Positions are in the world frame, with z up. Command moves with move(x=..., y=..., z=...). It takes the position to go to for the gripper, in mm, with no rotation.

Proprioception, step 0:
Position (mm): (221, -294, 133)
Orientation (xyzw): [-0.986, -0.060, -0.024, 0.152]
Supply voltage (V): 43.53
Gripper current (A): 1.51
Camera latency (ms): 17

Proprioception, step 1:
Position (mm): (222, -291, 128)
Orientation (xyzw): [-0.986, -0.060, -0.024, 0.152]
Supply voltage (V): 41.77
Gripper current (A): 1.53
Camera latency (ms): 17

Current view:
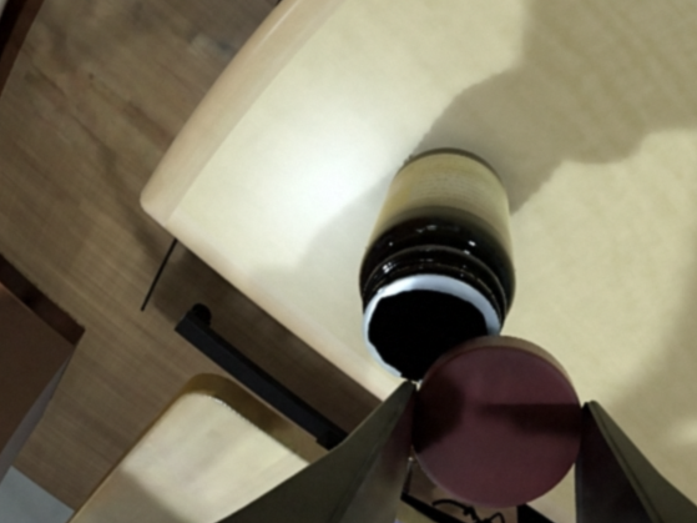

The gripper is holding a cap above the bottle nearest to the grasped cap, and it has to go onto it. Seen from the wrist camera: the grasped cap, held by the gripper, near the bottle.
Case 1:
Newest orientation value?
[-0.986, -0.060, -0.024, 0.152]

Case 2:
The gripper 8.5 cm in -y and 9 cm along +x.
move(x=312, y=-376, z=128)

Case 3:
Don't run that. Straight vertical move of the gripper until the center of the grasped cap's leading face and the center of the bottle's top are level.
move(x=222, y=-291, z=110)
